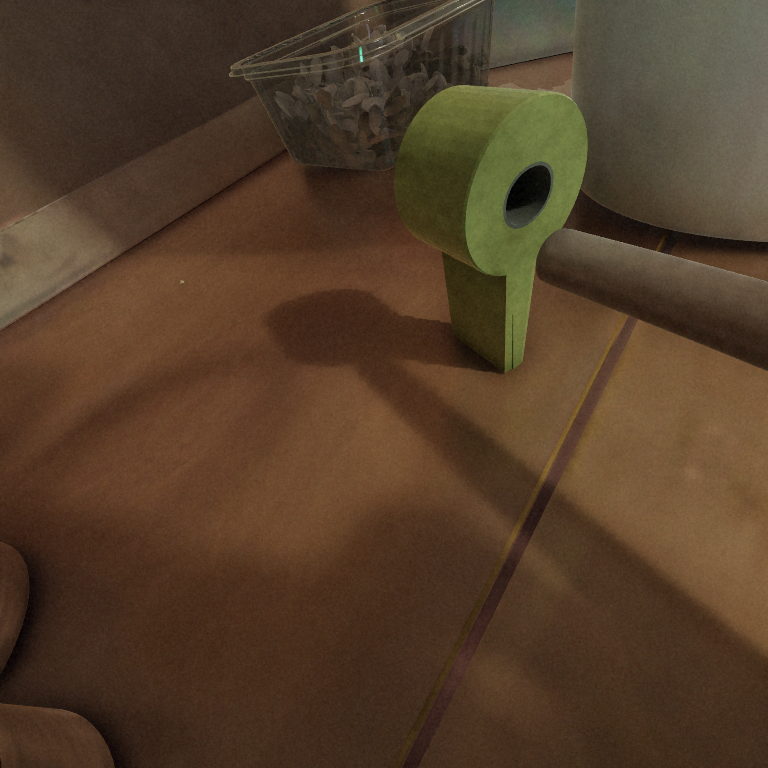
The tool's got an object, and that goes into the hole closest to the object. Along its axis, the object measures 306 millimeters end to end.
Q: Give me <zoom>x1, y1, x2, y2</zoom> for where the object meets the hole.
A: <zoom>400, 110, 730, 440</zoom>
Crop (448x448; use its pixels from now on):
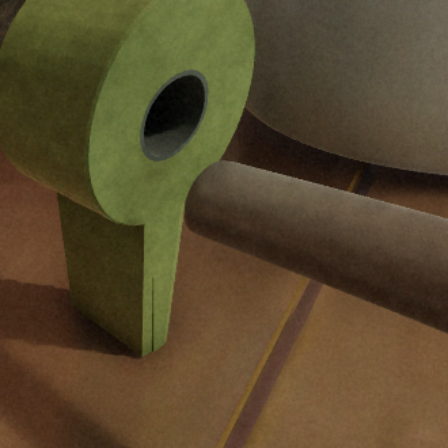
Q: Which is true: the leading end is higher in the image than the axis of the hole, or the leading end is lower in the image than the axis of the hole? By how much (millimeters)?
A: lower, 9.3 mm
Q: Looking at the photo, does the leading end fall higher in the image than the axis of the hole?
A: no
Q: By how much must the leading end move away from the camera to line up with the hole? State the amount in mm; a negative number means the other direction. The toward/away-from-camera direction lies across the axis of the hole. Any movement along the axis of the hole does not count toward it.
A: -0.6
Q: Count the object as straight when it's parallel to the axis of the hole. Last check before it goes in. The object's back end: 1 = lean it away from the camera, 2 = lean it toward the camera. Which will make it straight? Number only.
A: 2
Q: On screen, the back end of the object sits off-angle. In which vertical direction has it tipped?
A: Up
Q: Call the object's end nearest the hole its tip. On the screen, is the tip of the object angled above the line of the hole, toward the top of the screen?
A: No
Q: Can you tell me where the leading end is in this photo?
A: (199, 194)
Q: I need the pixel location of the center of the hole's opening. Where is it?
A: (174, 117)
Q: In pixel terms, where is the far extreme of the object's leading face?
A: (215, 198)
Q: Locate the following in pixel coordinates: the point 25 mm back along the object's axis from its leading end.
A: (363, 247)
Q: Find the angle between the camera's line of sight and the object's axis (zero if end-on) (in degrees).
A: 60°
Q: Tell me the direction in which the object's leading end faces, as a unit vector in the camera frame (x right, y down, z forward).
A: [-0.58, -0.50, 0.65]
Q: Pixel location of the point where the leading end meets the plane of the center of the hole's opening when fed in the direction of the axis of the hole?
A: (151, 174)
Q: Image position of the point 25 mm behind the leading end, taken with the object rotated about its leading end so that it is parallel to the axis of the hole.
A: (353, 257)
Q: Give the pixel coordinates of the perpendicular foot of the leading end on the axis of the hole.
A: (227, 133)
